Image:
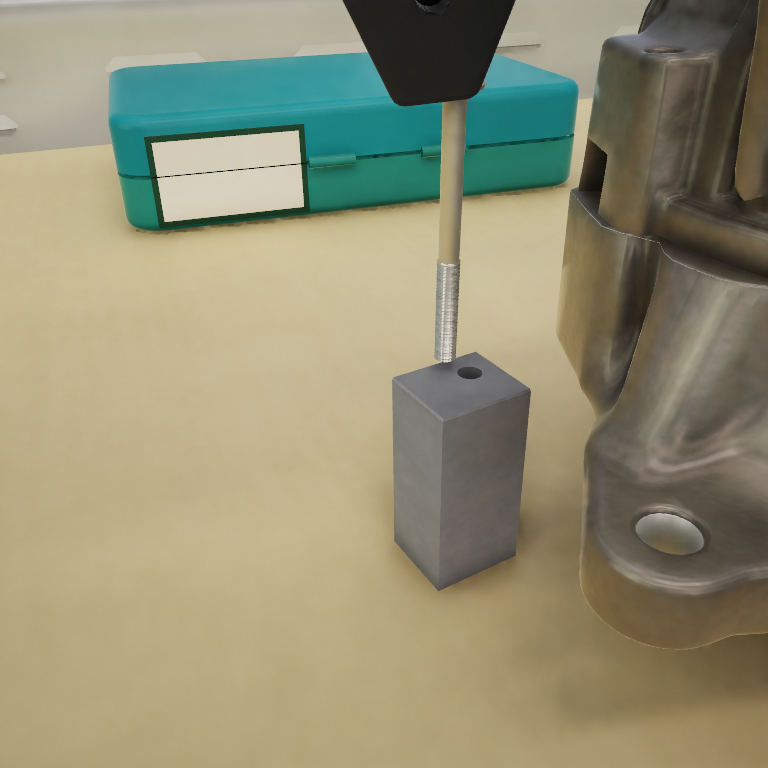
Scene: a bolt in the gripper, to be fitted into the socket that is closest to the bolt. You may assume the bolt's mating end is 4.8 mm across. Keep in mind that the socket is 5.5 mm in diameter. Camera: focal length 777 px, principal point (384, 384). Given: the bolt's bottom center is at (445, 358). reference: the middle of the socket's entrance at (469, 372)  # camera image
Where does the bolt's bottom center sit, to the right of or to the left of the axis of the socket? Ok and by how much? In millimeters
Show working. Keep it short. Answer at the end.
Bottom at (445, 358), socket at (469, 372)
Gap along the axis ≈ 2.2 mm
Pushed straight in, it lands at (444, 367)
Its miss has a component of 25.3 px to the left
Scale that way ≈ 4.55 px/mm
Offset = 25.3 / 4.55 = 5.6 mm
=> Left, 5.6 mm

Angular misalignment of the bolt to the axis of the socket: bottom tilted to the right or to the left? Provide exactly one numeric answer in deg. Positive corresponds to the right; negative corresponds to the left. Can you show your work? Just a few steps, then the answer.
Bottom at (445, 358)
50 mm back along its center line: (453, 133)
If it were straight, that would be at (451, 125)
The difference has a component of 3.1 px to the right
At about 5.43 px/mm, that's 3.1 / 5.43 = 0.6 mm
Its back end leans asin(0.6 / 50) = 1° that way, so its bottom points to the left
=> -1

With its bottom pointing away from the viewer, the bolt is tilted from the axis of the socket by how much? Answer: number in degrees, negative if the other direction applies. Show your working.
Bottom at (445, 358)
50 mm back along its center line: (453, 133)
If it were straight, that would be at (451, 125)
The difference has a component of 6.7 px toward the viewer
At about 1.26 px/mm, that's 6.7 / 1.26 = 5.3 mm
Its back end leans asin(5.3 / 50) = 6° that way, so its bottom points away from the viewer
=> 6

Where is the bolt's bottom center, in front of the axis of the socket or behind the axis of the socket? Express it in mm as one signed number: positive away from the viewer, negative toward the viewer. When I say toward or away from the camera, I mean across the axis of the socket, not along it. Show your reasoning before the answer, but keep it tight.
Bottom at (445, 358), socket at (469, 372)
Gap along the axis ≈ 2.2 mm
Pushed straight in, it lands at (444, 367)
Its miss has a component of 4.6 px away from the viewer
Scale that way ≈ 2.25 px/mm
Offset = 4.6 / 2.25 = 2.0 mm
=> 2.0
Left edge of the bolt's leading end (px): (434, 358)
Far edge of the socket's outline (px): (469, 366)
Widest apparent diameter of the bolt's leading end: 22 px
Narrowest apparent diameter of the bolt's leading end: 12 px
